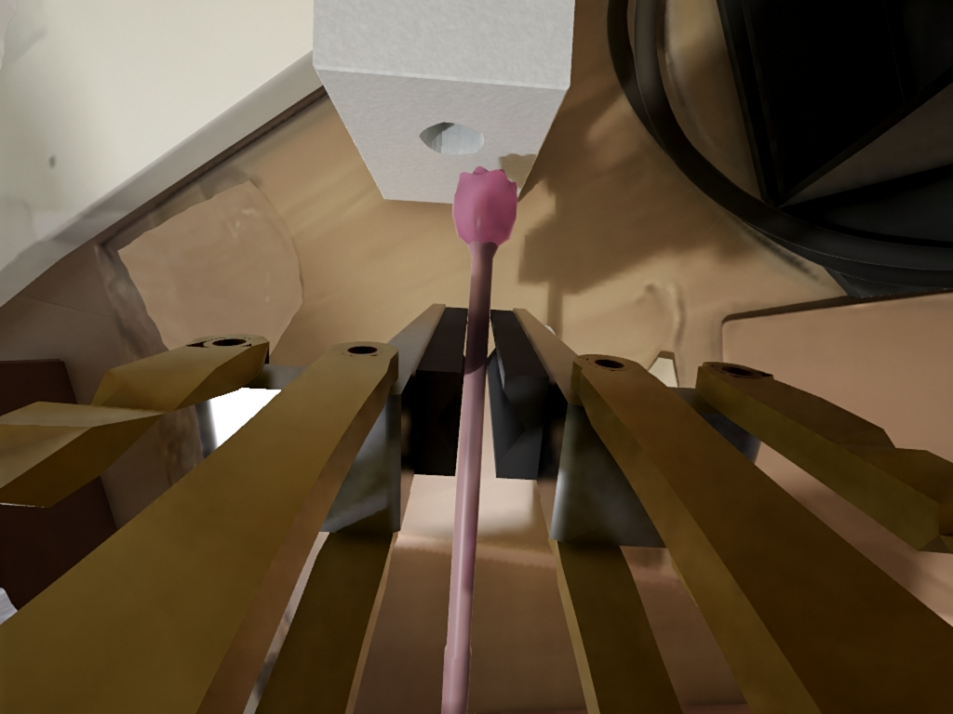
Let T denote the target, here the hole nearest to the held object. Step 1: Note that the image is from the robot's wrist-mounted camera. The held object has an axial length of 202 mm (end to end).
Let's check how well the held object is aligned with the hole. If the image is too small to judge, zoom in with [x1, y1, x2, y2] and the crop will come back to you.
[280, 70, 630, 420]
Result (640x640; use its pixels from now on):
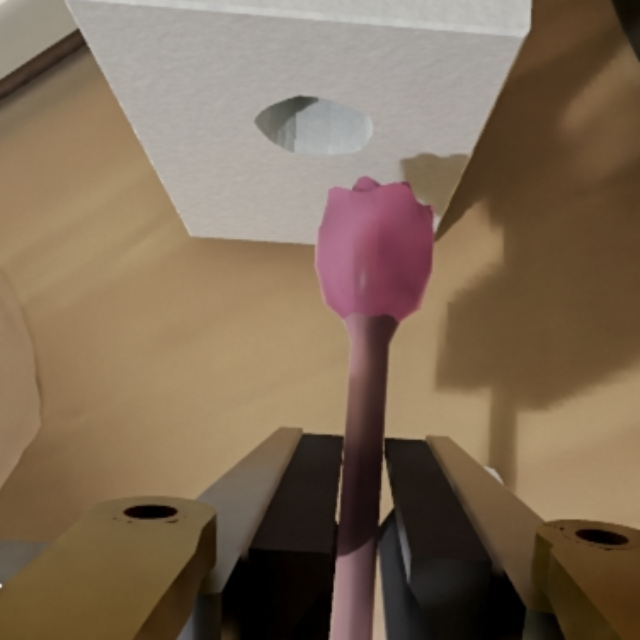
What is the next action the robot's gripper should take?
Move the held object 11.7 mm to the left and 5.2 mm away from the viewer. Then push it straight in.
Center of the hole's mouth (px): (315, 128)
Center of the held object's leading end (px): (379, 191)
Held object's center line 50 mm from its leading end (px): (361, 480)
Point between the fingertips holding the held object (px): (360, 492)
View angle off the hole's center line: 64 deg
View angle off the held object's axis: 68 deg
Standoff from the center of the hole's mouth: 12.2 mm
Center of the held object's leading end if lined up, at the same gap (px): (312, 199)
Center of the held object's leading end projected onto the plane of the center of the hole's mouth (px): (382, 118)
